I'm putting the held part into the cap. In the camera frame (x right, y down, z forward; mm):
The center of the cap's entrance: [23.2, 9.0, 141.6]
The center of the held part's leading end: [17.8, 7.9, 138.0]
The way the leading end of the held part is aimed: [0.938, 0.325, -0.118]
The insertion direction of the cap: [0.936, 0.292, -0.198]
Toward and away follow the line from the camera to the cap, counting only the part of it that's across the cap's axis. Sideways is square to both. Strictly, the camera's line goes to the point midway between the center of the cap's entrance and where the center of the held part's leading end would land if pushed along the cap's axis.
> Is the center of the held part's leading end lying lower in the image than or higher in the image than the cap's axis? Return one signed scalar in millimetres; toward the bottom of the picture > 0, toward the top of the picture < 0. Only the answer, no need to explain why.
0.6
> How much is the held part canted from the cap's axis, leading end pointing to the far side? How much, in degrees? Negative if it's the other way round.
5
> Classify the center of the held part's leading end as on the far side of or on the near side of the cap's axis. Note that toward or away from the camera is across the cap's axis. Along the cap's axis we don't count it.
Near side
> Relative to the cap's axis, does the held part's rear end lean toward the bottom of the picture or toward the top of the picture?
Up
